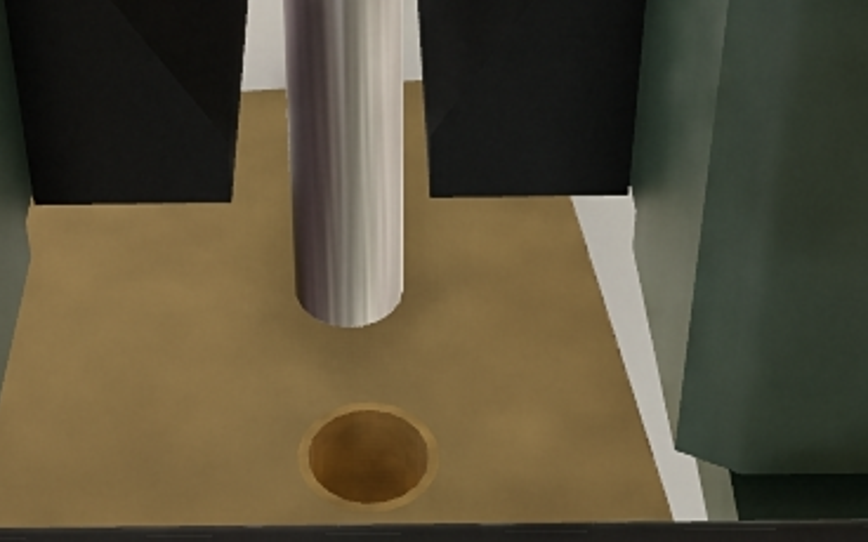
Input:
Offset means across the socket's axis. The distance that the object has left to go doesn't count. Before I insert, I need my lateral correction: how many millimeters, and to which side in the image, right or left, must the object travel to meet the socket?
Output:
1.4 mm, right
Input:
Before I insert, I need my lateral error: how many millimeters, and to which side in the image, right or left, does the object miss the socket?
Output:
1.4 mm, left
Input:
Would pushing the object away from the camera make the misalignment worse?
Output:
Yes
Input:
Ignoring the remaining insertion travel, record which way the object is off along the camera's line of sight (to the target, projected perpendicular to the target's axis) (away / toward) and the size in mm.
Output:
Away, 3.6 mm
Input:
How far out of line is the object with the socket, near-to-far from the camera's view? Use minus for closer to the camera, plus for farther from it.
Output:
+3.6 mm
